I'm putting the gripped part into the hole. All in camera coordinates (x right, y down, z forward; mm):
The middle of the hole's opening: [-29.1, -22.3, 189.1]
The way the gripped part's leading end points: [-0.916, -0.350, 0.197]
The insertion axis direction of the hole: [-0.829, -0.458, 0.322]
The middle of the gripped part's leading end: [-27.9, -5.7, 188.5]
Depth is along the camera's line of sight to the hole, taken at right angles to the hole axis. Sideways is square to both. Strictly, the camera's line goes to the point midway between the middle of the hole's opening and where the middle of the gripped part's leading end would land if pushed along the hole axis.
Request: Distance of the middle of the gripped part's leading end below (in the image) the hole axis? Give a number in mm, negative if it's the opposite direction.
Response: 13.9
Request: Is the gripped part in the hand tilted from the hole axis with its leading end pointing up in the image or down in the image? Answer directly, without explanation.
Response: down
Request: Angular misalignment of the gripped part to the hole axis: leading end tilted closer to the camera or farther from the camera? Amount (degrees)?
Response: 7° closer
